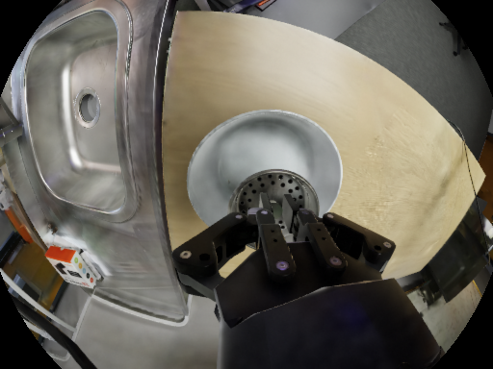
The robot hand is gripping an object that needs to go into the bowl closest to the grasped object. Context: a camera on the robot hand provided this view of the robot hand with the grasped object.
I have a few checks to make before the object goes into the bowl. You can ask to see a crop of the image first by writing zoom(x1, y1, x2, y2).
zoom(120, 30, 400, 310)
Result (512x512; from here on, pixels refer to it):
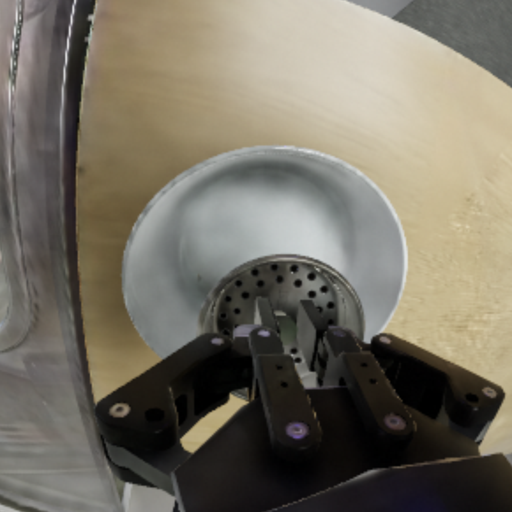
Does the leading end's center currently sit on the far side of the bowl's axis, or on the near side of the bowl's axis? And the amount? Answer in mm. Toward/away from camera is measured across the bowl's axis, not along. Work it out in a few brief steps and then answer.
Leading end at (278, 318), bowl at (270, 296)
Gap along the axis ≈ 25.7 mm
Pushed straight in, it lands at (272, 292)
Its miss has a component of 3.8 px to the near side
Scale that way ≈ 1.38 px/mm
Offset = 3.8 / 1.38 = 2.8 mm
=> Near side, 2.8 mm
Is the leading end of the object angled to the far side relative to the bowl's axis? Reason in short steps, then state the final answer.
If it were straight, the object would be seen about 39° from end-on
It's seen about 26° from end-on
Its back end leans 39 - 26 = 13° to the near side, so its leading end points to the far side
=> Yes
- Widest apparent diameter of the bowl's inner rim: 279 px
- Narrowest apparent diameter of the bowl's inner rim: 235 px
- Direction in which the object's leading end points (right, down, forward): [0.04, -0.33, 0.94]
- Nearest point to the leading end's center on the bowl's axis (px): (276, 323)
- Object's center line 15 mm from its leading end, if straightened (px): (282, 337)
